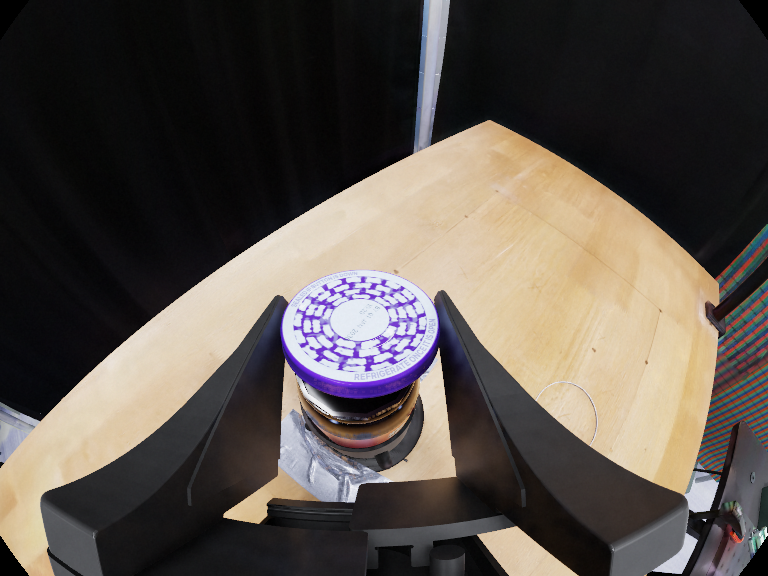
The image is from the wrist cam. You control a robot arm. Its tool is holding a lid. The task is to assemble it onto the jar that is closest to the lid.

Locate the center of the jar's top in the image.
x=354, y=356
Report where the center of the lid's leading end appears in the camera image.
x=360, y=330
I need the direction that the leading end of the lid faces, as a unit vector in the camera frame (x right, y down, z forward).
[-0.02, 0.77, 0.64]
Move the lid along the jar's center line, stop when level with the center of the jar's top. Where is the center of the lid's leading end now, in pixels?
x=361, y=349
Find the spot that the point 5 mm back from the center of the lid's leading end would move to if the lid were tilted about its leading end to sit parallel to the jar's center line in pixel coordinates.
x=359, y=325
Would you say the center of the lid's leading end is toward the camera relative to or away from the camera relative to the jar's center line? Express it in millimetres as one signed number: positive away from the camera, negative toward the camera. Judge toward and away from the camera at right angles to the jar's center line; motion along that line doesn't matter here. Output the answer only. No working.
3.0
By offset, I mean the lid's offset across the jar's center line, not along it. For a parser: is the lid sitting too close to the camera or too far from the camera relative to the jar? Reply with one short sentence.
It is too far from the camera.
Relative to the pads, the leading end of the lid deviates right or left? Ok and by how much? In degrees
1.4° left
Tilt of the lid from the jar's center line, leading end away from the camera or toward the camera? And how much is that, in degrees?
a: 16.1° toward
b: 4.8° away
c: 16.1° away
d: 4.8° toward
a
